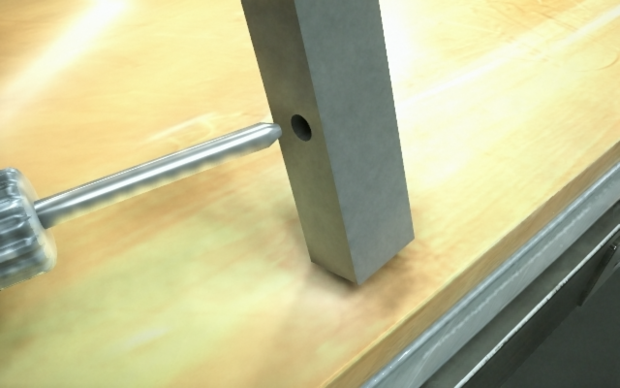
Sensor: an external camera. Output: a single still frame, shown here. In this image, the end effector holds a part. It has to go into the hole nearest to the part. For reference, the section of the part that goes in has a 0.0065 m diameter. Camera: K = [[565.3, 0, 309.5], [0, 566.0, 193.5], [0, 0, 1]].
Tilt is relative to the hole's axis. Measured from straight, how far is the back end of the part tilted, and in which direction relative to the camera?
16.0°, away from the camera

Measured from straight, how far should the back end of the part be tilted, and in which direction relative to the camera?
16.0°, toward the camera

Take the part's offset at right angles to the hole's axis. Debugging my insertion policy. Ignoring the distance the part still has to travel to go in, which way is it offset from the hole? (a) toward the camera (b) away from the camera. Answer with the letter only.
a

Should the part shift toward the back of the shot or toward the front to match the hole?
Toward the back

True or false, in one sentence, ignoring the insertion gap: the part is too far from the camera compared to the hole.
False, it is not too far from the camera.

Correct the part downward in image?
Yes

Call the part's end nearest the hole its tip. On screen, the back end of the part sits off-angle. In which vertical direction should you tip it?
Down

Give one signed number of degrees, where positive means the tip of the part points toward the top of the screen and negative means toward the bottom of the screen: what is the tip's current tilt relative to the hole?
-10.3

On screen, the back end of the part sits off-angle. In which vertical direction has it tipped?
Up
